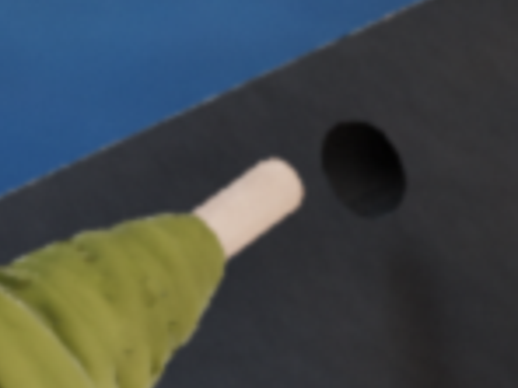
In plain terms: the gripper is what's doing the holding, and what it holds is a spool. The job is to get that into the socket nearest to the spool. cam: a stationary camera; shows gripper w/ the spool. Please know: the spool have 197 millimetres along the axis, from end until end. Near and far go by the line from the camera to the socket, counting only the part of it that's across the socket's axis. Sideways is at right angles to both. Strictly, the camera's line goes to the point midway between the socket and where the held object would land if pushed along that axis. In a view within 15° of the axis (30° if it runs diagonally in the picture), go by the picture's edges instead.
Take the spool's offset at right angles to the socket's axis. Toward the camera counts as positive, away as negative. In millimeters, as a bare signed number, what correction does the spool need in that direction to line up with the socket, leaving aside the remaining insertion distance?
-2.3
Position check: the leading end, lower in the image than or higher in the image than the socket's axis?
higher
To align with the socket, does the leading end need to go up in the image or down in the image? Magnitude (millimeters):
down, 1.9 mm
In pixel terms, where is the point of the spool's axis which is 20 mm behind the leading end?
(105, 312)
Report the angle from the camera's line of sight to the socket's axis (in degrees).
44°
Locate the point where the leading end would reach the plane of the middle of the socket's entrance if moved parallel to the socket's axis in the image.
(370, 138)
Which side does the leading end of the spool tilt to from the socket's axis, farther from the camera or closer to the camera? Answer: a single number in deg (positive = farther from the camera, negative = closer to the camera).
-8
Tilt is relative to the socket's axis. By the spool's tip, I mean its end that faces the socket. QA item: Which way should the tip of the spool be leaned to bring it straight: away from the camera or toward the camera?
The tip should be leaned 8° away from the camera.
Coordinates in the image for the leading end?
(285, 180)
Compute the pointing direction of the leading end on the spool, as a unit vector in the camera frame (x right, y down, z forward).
[0.70, -0.41, 0.59]
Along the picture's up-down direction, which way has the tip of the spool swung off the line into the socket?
Upward
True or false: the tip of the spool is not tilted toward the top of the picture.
False
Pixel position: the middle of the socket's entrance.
(363, 169)
